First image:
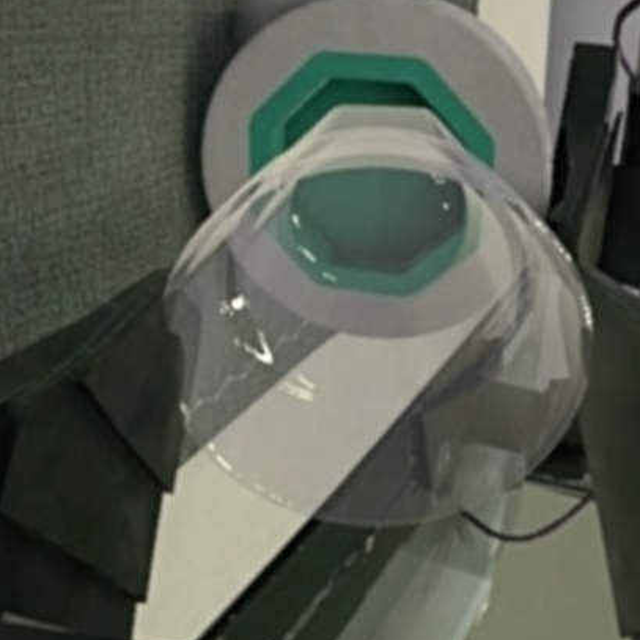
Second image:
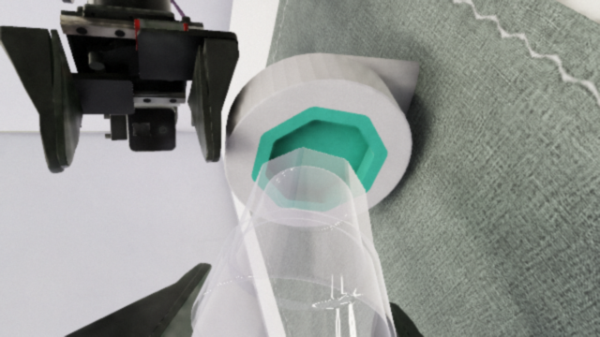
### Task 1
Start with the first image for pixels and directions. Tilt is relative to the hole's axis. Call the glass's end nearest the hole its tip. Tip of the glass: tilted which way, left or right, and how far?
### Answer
13° to the left
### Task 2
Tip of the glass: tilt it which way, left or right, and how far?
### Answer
13° to the right
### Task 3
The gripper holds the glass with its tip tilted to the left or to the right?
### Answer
The tip is tilted to the left.
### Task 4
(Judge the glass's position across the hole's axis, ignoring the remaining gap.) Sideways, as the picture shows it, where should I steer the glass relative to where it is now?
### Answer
Further left
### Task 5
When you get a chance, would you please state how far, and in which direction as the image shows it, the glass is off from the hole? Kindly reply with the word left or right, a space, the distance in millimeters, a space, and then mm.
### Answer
right 11.2 mm
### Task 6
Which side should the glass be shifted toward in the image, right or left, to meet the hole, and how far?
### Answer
Left, 11.2 mm
